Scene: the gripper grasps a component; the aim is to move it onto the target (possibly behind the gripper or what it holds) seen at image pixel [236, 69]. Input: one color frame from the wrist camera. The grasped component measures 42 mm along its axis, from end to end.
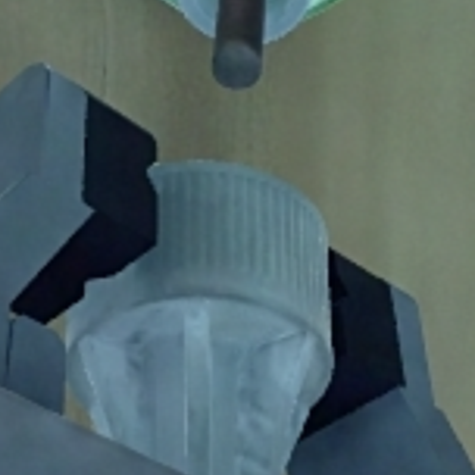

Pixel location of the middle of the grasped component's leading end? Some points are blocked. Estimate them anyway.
(197, 244)
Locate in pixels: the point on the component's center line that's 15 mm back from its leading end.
(198, 356)
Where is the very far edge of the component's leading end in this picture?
(188, 321)
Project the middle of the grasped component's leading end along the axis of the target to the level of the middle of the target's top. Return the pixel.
(216, 68)
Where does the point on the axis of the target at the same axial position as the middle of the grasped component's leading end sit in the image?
(221, 245)
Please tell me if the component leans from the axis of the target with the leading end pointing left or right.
left
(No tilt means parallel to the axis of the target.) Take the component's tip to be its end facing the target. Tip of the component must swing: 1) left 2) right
2
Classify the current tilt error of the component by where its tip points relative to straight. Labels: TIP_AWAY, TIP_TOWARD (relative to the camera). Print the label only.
TIP_TOWARD
